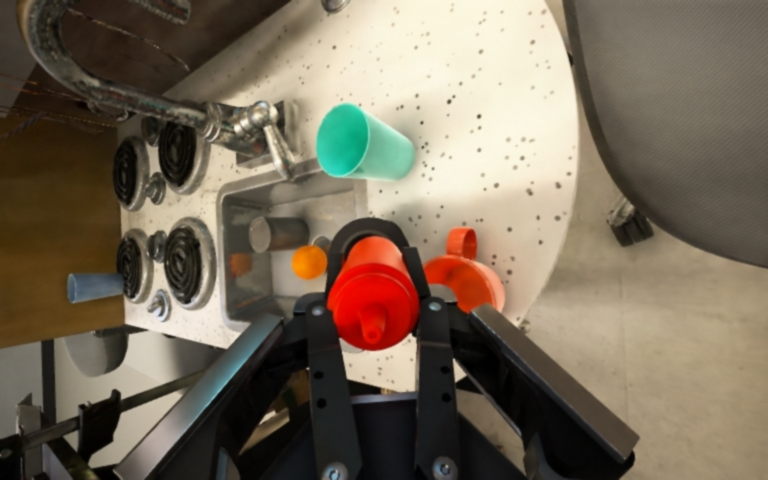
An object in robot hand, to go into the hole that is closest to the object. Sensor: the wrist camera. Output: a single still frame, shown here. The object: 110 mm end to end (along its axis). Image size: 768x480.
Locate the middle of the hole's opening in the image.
(370, 259)
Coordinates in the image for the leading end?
(375, 262)
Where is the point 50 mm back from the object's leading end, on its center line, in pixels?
(381, 285)
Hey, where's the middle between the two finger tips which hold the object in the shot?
(373, 267)
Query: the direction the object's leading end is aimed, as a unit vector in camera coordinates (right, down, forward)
[-0.09, -0.15, 0.98]
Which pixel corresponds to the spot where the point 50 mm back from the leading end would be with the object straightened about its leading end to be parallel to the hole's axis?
(381, 272)
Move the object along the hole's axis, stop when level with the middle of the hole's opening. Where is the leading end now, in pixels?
(373, 260)
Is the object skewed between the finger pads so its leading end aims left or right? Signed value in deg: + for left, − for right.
2
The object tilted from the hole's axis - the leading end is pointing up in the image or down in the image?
Up
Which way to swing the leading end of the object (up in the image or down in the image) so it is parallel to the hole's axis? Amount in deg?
Down, 7°
